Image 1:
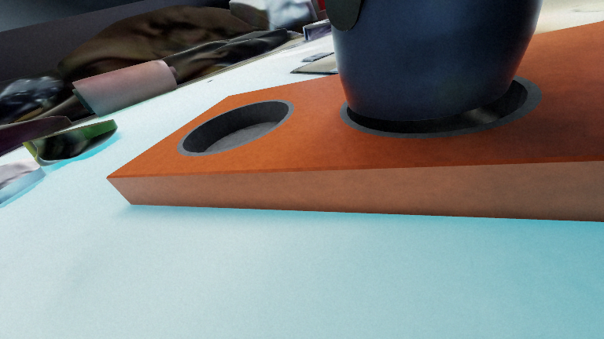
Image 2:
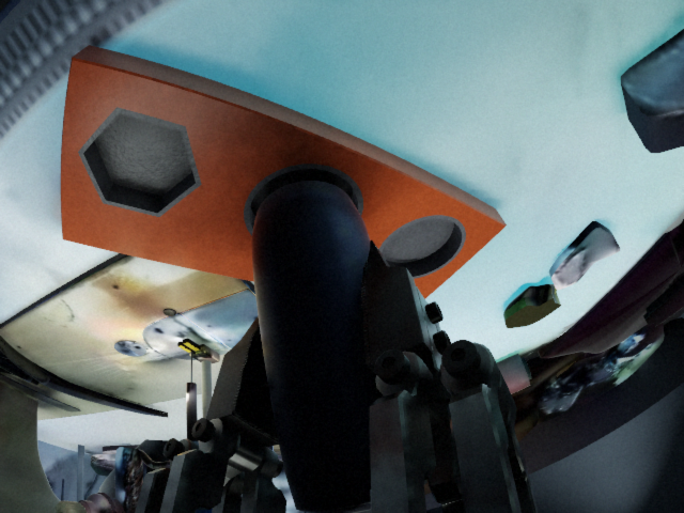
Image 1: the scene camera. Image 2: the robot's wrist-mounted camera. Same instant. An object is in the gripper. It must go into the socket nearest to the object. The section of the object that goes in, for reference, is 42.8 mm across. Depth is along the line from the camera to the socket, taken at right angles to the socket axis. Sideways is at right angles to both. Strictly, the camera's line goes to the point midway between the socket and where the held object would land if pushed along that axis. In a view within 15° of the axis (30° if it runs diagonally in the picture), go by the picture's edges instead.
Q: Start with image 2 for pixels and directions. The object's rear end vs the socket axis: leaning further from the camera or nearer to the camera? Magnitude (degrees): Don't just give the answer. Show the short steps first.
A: Leading end at (305, 218)
50 mm back along its center line: (325, 328)
If it were straight, that would be at (326, 328)
The difference has a component of 0.1 px further from the camera
At about 1.47 px/mm, that's 0.1 / 1.47 = 0.1 mm
Its rear end leans asin(0.1 / 50) = 0° that way
=> 0°

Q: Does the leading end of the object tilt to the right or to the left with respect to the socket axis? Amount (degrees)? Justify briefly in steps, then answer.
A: Leading end at (305, 218)
50 mm back along its center line: (325, 328)
If it were straight, that would be at (326, 328)
The difference has a component of 0.3 px to the left
At about 3.19 px/mm, that's 0.3 / 3.19 = 0.1 mm
Its rear end leans asin(0.1 / 50) = 0° that way
=> 0°

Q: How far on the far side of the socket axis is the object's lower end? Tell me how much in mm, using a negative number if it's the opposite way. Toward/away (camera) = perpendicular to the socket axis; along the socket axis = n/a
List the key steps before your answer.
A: Image 2: leading end at (305, 218), socket at (304, 214)
Image 1: leading end at (416, 94), socket at (422, 96)
Let g be the gap along the axis, d the offset away from image 2's camera, and s the offset to the right in image 2
s ≈ 0.1 mm
In image 2 it looks 1.8 mm out along the axis: 0.68 g + 0.73 d = 1.8
In image 1 it looks 0.8 mm out along the axis: 0.93 g + 0.26 d - 0.24 s = 0.8
Solving: g = 0.3 mm, d = 2.2 mm
=> +2.2
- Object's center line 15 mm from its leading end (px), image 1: (418, 38)
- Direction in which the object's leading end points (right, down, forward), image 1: [0.25, 0.80, 0.55]
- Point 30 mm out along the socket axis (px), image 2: (315, 273)
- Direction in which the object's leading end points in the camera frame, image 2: [-0.19, -0.76, 0.63]
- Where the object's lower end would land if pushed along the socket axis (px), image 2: (305, 218)
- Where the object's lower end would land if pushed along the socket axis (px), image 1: (416, 95)

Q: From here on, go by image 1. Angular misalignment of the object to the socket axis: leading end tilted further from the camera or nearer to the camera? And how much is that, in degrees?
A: 0°
